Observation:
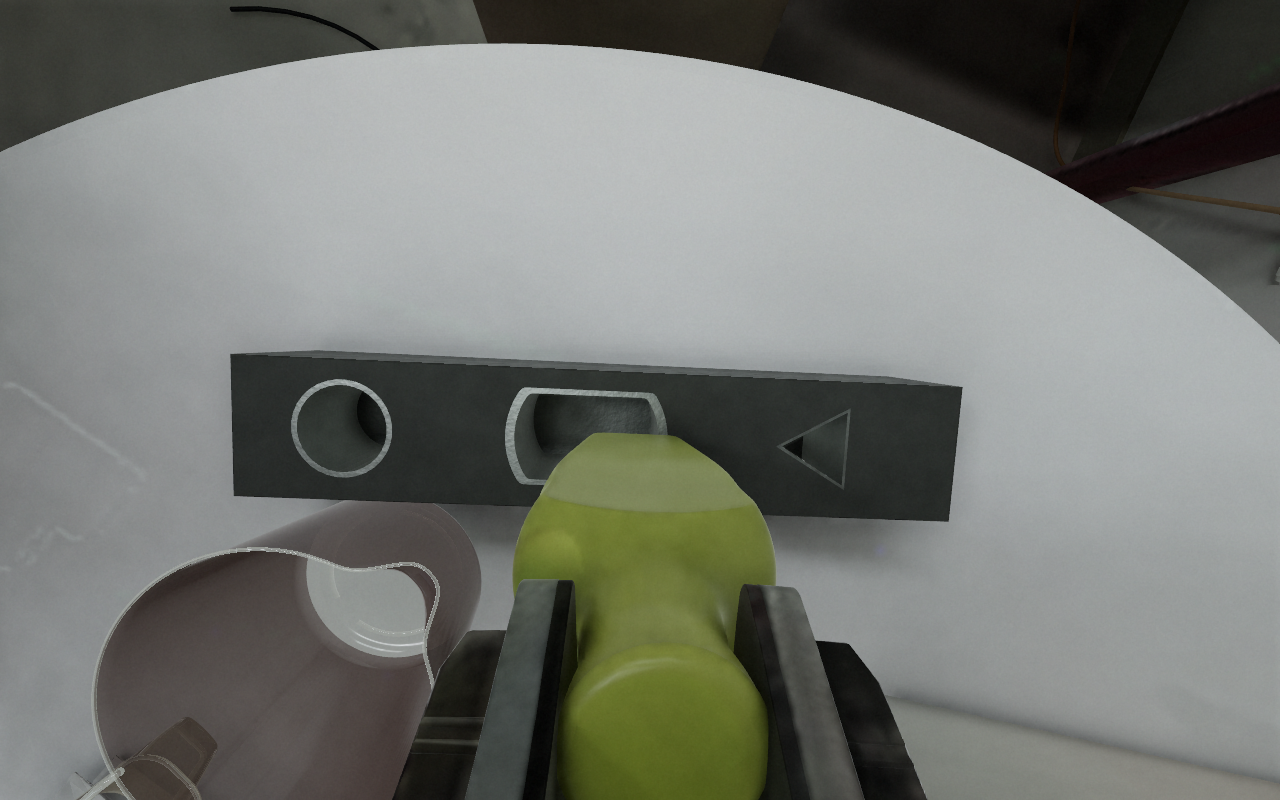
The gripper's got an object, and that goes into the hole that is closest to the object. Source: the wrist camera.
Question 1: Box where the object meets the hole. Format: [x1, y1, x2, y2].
[280, 160, 920, 800]
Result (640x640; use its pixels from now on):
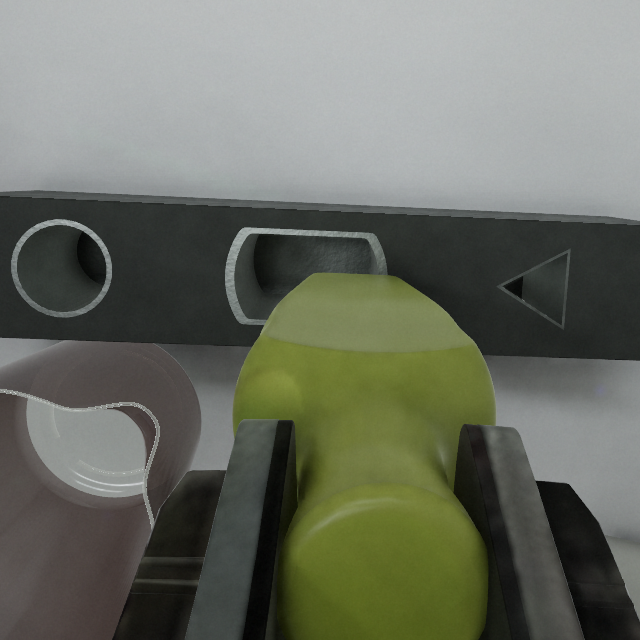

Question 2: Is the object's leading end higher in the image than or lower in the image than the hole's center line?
Lower

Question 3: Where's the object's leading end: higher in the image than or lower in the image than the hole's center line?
Lower

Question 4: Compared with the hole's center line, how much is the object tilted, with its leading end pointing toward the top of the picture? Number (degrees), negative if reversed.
0

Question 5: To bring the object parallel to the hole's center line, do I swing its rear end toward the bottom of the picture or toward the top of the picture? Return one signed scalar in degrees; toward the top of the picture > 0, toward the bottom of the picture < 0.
0

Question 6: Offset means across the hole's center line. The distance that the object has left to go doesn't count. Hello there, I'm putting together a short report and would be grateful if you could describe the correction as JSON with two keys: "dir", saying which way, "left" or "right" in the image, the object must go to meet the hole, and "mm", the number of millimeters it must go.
{"dir": "left", "mm": 14}
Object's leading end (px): [353, 310]
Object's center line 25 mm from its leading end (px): [356, 333]
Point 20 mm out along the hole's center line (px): [302, 291]
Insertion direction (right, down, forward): [-0.04, -0.10, 0.99]
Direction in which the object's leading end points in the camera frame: [-0.04, -0.11, 0.99]
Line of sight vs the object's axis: 13 degrees
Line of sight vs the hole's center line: 10 degrees
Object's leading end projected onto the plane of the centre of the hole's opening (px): [353, 309]
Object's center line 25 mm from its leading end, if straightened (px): [356, 332]
